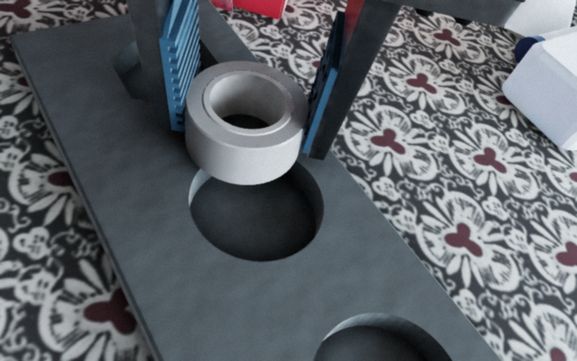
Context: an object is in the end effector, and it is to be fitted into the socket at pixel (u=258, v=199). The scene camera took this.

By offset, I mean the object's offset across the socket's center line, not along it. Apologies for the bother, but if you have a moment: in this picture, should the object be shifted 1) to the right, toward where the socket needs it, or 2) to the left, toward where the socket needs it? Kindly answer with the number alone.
1

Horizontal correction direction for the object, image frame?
right

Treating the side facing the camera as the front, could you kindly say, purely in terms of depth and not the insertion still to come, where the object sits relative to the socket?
Behind it

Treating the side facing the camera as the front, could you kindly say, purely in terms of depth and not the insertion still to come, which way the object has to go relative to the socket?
Toward the front

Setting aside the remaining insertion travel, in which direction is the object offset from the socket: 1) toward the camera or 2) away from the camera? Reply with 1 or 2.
2
